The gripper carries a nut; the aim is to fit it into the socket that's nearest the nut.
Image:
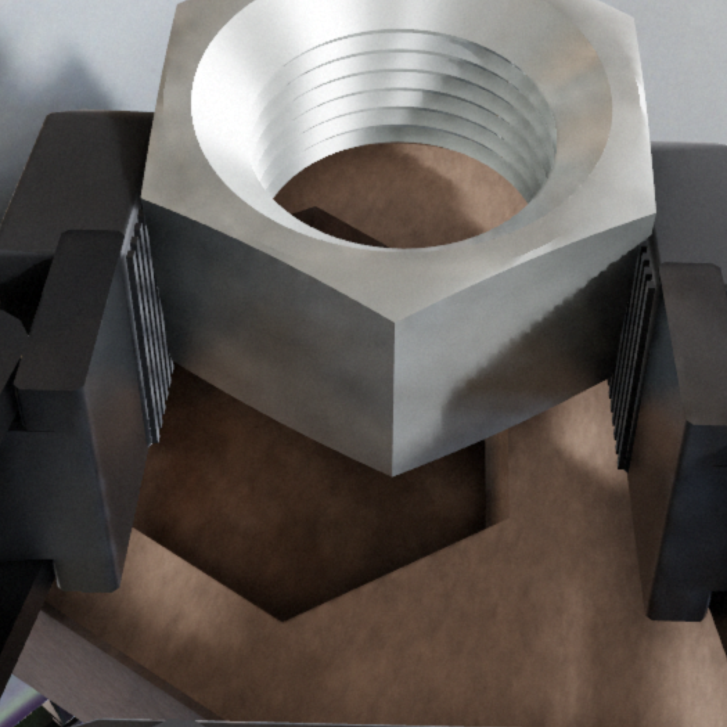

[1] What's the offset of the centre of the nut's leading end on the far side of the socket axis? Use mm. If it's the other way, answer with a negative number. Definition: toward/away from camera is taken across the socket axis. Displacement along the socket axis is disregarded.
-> 6
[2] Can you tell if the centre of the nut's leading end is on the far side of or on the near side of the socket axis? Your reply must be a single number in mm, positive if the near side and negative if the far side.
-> -6
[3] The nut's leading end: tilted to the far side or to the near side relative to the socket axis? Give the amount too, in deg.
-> near side, 3 degrees
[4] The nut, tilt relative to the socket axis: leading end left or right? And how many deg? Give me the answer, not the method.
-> right, 6 degrees
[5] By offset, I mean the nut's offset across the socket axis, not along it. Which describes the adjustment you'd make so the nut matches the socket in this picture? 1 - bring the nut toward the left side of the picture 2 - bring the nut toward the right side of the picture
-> 1
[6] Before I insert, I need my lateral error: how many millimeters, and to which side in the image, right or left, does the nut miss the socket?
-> 6 mm, right
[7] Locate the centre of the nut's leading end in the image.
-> (399, 273)
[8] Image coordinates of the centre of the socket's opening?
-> (300, 393)
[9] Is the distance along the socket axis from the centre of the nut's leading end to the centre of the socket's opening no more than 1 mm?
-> no
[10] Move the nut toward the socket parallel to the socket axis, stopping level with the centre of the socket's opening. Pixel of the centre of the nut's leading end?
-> (386, 338)
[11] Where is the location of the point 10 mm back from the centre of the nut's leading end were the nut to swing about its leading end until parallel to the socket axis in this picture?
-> (414, 191)
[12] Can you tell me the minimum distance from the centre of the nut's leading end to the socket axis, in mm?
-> 9 mm
